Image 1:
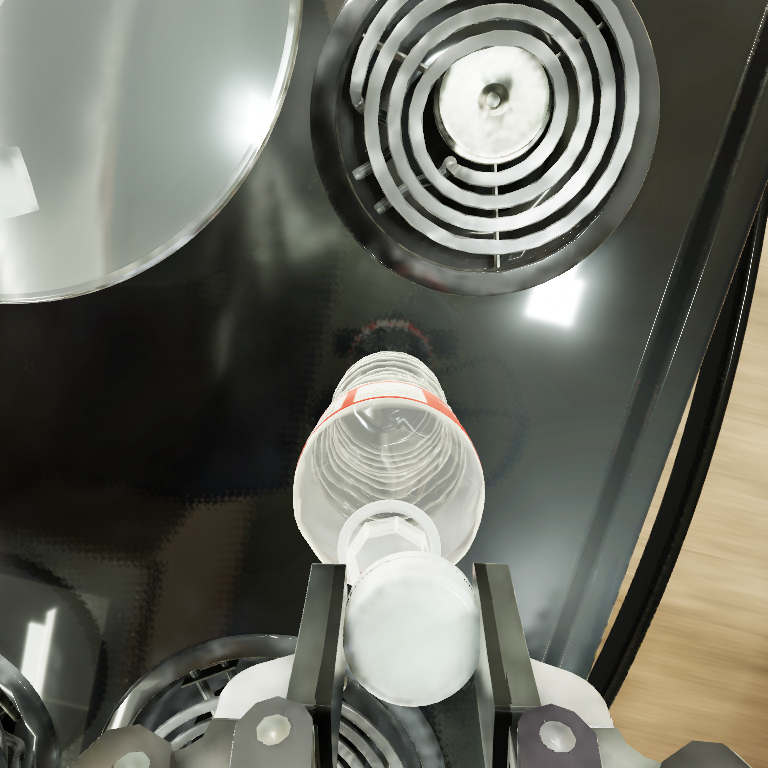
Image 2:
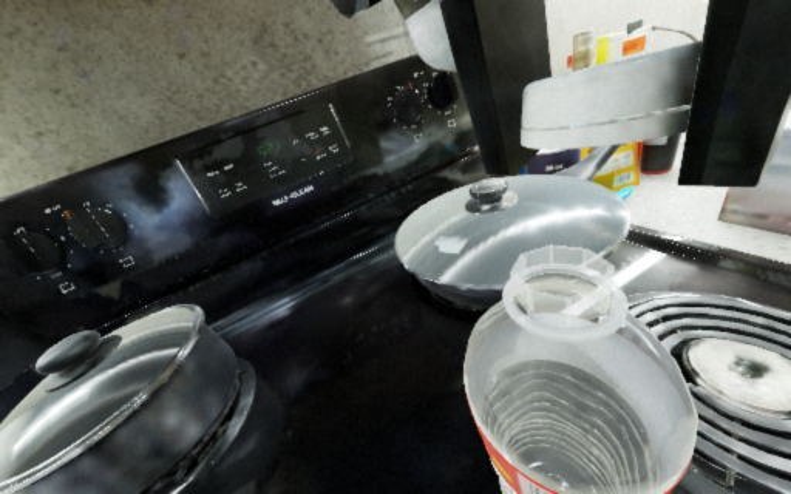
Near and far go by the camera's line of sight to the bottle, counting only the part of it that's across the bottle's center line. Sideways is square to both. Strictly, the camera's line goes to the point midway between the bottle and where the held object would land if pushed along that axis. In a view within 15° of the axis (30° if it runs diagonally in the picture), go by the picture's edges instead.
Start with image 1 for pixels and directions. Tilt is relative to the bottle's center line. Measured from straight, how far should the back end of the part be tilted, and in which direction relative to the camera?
8°, away from the camera
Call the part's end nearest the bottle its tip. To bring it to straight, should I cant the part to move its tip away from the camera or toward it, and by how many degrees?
Tip toward the camera, 8°
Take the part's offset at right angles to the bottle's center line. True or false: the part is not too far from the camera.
True
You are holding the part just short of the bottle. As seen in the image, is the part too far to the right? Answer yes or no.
Yes
